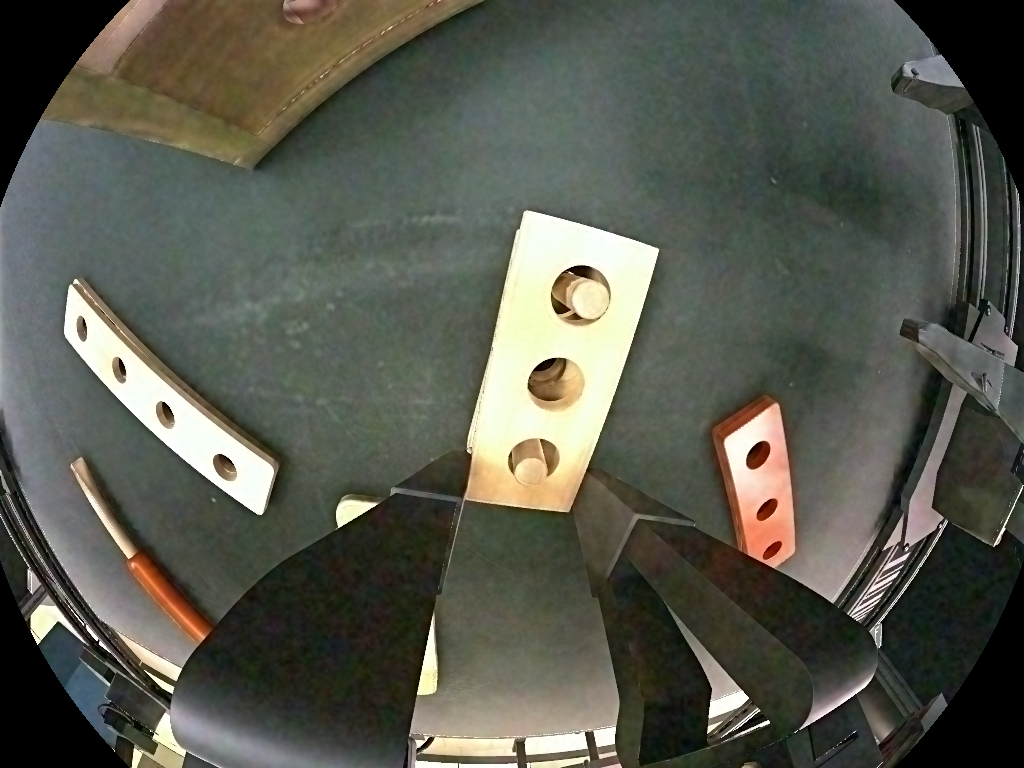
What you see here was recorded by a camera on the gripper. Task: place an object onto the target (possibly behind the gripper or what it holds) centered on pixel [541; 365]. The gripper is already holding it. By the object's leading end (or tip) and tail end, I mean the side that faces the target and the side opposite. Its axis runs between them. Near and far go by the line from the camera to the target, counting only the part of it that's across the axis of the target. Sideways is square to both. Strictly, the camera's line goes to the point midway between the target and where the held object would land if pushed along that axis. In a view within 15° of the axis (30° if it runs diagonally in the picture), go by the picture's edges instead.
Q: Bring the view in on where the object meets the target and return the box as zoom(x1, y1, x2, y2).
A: zoom(290, 30, 800, 540)
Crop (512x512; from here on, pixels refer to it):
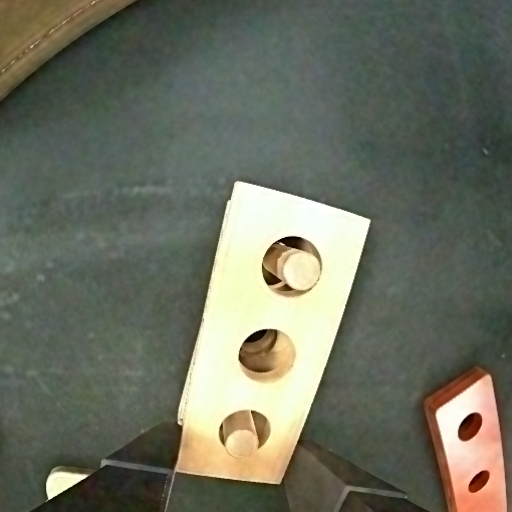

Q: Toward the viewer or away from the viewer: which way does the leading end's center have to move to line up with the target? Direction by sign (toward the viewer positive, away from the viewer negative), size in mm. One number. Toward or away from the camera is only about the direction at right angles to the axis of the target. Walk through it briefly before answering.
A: Leading end at (261, 350), target at (252, 337)
Gap along the axis ≈ 17.0 mm
Pushed straight on, it lands at (251, 330)
Its miss has a component of 6.9 px toward the viewer
Scale that way ≈ 3.51 px/mm
Offset = 6.9 / 3.51 = 2.0 mm
Final answer: -2.0

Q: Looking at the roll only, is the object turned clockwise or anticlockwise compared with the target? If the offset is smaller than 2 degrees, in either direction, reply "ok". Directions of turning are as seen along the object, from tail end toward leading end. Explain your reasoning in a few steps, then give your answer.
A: Across its leading end, its midline runs from (199, 338) to (317, 360)
Matched to the target, that would run from (199, 339) to (317, 360)
So it's rolled about 0°
Final answer: ok

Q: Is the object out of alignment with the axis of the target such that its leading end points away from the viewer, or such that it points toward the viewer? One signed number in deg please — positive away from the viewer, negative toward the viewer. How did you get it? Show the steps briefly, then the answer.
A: Leading end at (261, 350)
10 mm back along its center line: (269, 368)
If it were straight, that would be at (268, 365)
The difference has a component of 3.1 px away from the viewer
At about 4.52 px/mm, that's 3.1 / 4.52 = 0.7 mm
Its tail end leans asin(0.7 / 10) = 4° that way, so its leading end points toward the viewer
Final answer: -4
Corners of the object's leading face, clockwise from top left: (234, 182), (360, 218), (277, 472), (174, 459)
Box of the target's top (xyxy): [178, 198, 334, 450]
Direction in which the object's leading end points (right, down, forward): [-0.07, -0.39, 0.92]
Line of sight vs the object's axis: 25 degrees
